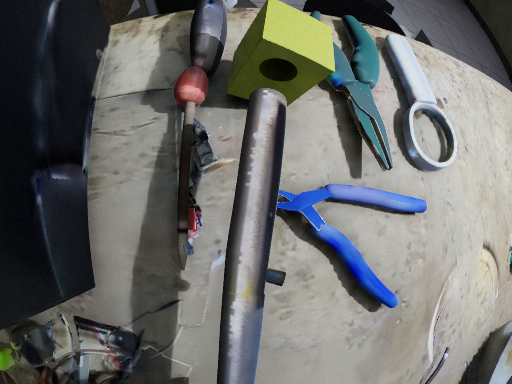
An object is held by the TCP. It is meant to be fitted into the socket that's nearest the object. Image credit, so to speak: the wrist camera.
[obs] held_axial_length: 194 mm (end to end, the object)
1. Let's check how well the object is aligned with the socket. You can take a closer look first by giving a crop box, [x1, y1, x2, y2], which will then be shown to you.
[130, 40, 370, 280]
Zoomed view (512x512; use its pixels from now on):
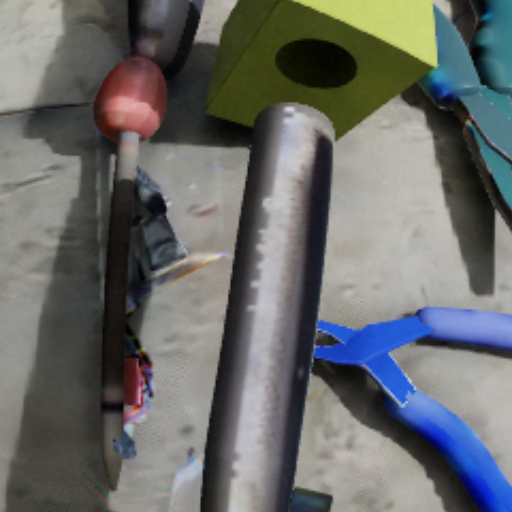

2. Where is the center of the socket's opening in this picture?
[316, 65]

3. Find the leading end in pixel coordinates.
[294, 125]

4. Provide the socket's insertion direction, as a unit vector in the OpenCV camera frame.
[0.11, -0.98, 0.15]

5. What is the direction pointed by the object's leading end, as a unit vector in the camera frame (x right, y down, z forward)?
[0.11, -0.97, 0.21]

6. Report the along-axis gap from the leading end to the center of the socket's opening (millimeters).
18.9 mm

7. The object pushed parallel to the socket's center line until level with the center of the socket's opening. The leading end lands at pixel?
[301, 63]

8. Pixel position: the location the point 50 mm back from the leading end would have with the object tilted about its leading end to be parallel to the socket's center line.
[269, 344]

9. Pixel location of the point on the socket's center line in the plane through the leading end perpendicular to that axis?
[310, 127]

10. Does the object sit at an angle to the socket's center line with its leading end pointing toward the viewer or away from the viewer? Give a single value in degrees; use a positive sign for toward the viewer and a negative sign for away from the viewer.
-3

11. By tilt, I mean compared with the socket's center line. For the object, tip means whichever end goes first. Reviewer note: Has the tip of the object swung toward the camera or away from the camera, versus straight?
The tip has swung 3° away from the camera.

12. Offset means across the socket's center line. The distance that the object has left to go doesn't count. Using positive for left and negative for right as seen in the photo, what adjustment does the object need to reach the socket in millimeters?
-3.7 mm

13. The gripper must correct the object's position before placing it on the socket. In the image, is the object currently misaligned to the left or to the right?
To the left

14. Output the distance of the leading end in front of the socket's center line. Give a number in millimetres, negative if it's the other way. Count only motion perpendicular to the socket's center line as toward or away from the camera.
+0.2
